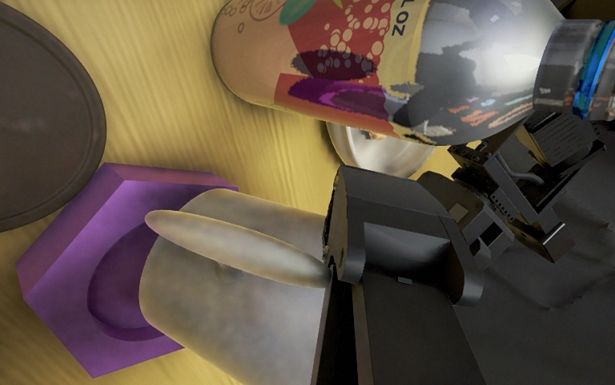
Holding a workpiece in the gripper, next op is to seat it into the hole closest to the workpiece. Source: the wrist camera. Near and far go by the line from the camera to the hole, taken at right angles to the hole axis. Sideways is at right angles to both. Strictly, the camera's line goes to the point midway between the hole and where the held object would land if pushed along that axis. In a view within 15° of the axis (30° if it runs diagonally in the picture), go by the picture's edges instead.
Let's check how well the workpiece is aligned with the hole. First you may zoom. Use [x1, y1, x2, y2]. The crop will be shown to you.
[30, 15, 400, 385]
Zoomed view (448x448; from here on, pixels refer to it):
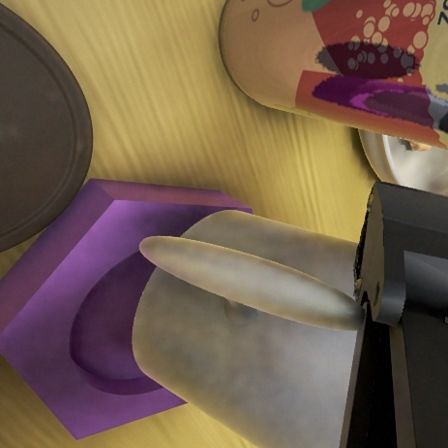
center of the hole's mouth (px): x=170, y=316
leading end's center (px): x=205, y=291
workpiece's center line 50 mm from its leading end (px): x=302, y=335
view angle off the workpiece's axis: 57.1°
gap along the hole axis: 15.0 mm
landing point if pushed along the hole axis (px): x=190, y=276
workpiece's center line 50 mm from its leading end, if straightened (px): x=271, y=352
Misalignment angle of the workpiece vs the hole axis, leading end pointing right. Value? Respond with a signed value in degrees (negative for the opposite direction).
-15.8
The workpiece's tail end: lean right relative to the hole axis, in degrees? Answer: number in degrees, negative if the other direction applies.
15.8
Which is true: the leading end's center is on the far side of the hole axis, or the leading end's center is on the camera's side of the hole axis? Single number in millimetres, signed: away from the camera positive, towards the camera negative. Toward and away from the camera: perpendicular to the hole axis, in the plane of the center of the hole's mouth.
-10.1
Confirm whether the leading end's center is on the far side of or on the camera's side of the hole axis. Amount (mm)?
camera's side, 10.1 mm
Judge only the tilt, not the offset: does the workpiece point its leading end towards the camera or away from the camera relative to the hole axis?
towards
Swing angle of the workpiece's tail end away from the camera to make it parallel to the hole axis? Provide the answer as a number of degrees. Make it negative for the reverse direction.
-14.4
